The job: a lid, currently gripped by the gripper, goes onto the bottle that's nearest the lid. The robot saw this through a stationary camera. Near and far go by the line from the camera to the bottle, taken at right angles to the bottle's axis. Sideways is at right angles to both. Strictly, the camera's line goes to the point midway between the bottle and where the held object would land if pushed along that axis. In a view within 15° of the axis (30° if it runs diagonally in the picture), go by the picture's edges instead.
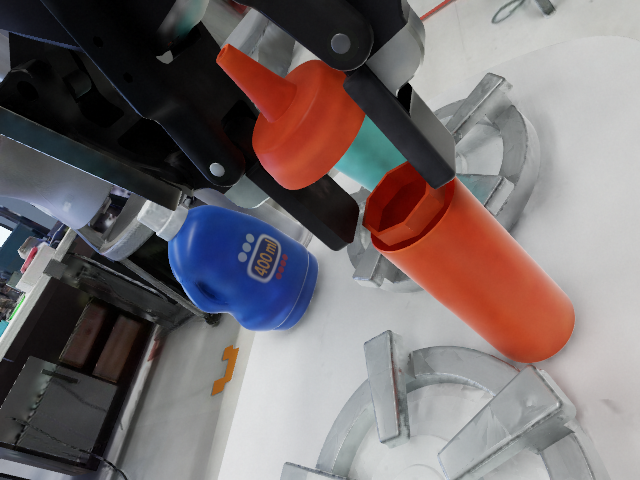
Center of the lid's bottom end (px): [320, 133]
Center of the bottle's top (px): [394, 196]
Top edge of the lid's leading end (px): [359, 77]
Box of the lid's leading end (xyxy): [278, 76, 369, 190]
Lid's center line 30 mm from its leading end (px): [226, 64]
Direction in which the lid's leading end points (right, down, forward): [0.73, 0.40, 0.56]
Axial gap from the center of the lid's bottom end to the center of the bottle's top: 35 mm
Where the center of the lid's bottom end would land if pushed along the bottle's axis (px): [403, 200]

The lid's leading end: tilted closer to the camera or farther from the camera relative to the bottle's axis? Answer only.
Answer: Farther

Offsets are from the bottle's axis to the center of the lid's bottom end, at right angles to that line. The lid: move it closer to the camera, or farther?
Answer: Farther

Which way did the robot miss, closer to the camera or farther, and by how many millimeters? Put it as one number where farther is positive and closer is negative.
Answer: -5 mm

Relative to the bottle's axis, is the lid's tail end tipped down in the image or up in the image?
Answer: Down

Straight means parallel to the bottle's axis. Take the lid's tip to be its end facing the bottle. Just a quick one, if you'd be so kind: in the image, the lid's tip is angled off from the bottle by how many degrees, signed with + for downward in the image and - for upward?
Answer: -2°
